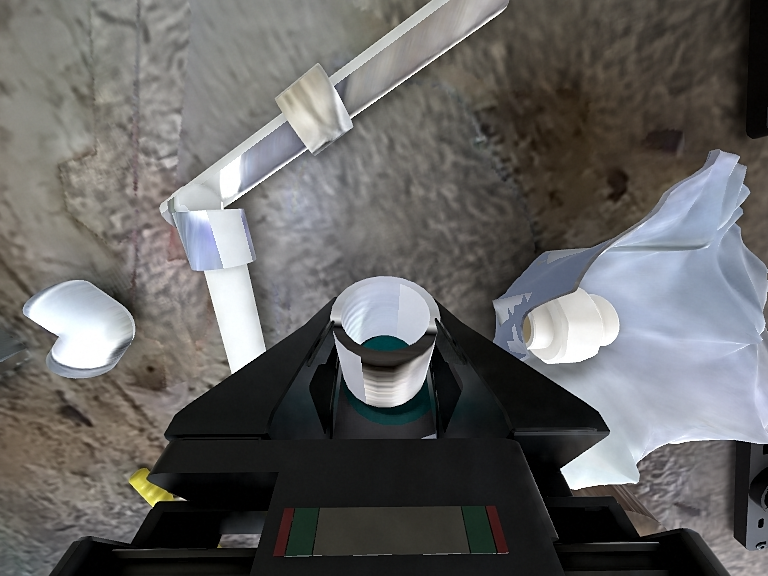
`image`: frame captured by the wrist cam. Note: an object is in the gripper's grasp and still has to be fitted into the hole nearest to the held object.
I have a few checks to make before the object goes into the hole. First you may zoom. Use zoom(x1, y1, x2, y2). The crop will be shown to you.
zoom(290, 290, 470, 470)
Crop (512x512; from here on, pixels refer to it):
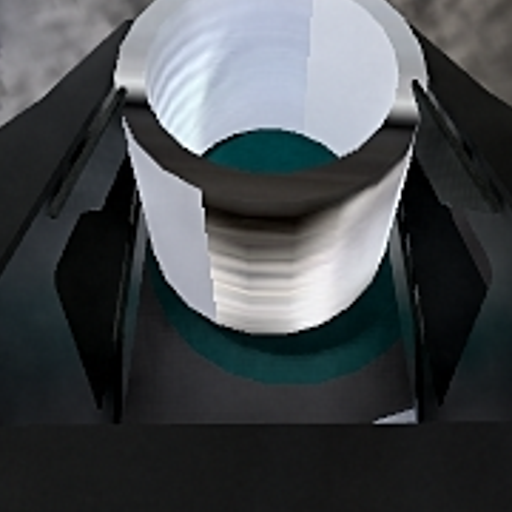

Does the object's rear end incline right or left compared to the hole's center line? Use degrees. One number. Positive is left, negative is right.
-3

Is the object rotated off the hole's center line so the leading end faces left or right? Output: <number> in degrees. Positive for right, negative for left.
-3
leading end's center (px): (269, 209)
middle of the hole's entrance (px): (289, 226)
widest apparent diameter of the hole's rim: 242 px
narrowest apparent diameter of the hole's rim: 229 px
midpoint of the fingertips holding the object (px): (268, 52)
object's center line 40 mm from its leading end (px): (271, 70)
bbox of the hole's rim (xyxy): [169, 126, 411, 355]
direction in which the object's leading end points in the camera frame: [-0.01, 0.72, 0.69]
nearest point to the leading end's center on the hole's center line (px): (288, 209)
